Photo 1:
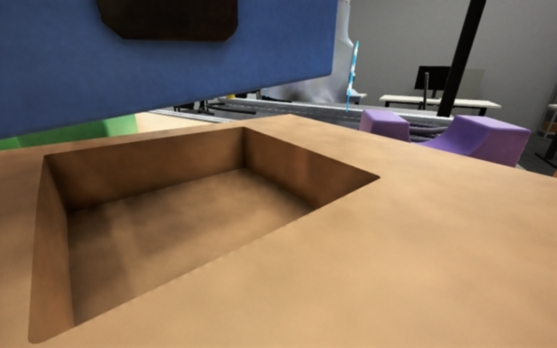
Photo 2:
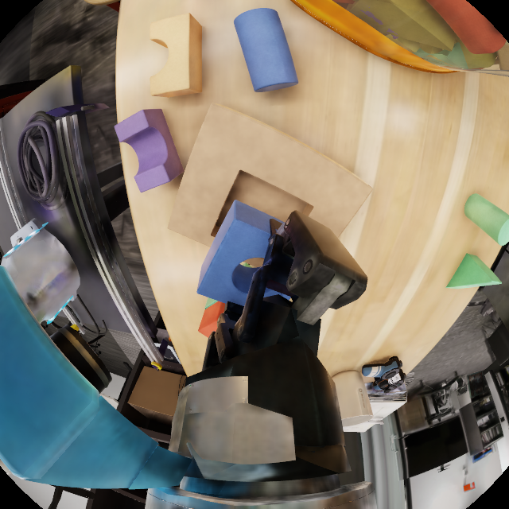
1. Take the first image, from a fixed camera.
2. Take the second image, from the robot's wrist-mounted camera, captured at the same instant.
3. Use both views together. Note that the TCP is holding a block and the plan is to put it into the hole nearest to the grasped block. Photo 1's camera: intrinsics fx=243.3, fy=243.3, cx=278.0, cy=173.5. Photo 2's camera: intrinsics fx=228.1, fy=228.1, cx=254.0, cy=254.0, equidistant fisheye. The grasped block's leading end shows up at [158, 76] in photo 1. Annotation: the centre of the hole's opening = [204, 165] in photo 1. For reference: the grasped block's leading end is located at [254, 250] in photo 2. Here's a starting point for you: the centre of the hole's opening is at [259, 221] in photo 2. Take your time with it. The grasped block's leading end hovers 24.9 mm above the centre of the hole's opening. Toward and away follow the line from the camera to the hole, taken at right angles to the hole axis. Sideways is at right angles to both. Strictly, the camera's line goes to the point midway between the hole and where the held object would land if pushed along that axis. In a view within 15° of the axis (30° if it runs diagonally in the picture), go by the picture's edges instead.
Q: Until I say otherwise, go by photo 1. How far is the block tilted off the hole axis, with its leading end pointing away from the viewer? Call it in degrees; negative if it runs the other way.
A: +6
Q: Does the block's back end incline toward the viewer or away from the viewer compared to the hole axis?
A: Toward
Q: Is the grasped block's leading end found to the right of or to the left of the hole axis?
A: Left
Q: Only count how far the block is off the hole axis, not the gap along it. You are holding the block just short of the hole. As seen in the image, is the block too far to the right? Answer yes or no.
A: No
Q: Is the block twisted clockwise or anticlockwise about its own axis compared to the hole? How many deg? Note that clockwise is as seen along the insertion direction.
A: Clockwise, 3 degrees
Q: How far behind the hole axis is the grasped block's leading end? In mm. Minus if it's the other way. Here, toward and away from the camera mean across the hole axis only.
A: +15.1
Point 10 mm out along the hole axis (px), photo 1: [201, 134]
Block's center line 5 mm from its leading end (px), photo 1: [153, 58]
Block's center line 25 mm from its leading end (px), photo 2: [256, 267]
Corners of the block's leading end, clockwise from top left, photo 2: [234, 198], [310, 234], [269, 290], [200, 266]
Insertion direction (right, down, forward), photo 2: [0.08, -0.56, 0.82]
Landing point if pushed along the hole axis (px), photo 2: [256, 237]
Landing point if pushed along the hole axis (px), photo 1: [170, 152]
